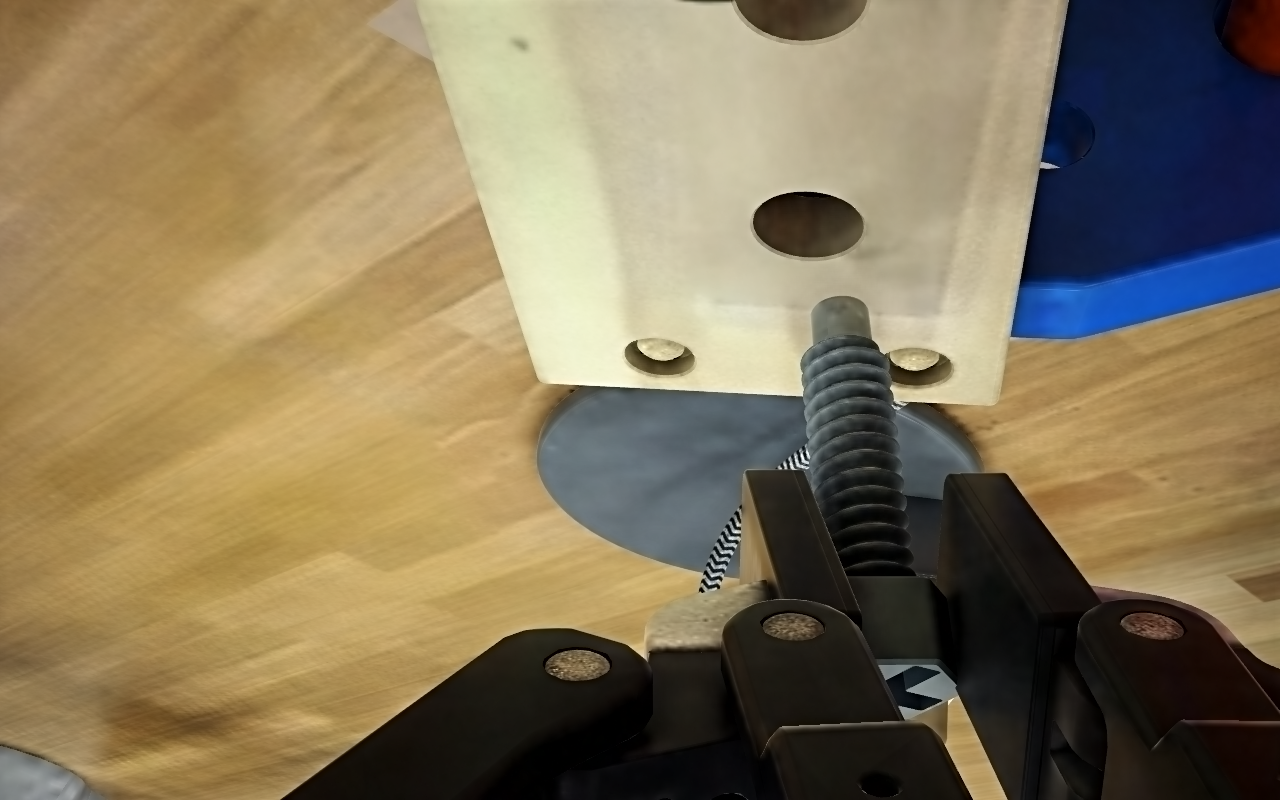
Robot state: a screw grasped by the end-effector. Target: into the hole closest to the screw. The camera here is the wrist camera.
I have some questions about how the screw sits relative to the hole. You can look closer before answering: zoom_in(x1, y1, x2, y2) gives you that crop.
zoom_in(570, 30, 1160, 620)
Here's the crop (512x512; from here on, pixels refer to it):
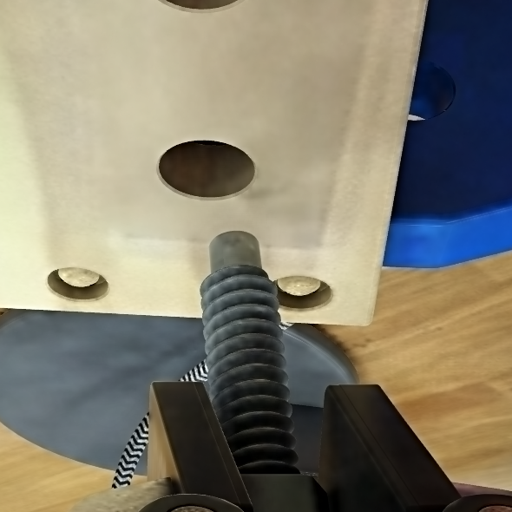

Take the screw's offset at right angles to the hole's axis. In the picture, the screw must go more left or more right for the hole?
More left

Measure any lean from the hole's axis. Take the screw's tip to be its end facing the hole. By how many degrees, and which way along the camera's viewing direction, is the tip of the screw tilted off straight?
2° away from the camera

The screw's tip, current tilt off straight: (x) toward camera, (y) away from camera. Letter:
y

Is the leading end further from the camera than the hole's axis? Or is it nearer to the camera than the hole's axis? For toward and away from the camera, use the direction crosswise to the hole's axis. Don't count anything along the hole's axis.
Further

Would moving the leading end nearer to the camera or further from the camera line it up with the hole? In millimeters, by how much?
6.3 mm nearer

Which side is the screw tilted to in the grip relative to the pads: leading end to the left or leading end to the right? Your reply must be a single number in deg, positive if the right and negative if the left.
0

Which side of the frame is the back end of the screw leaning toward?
Right

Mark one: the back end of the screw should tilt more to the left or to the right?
left

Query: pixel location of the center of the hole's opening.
(206, 171)

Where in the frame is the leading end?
(233, 243)

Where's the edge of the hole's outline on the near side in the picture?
(208, 141)

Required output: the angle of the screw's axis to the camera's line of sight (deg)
55

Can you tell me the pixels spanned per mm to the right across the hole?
6.8

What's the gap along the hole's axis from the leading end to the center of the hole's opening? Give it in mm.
8.2 mm

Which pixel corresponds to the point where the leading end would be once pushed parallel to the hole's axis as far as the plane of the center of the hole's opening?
(236, 198)
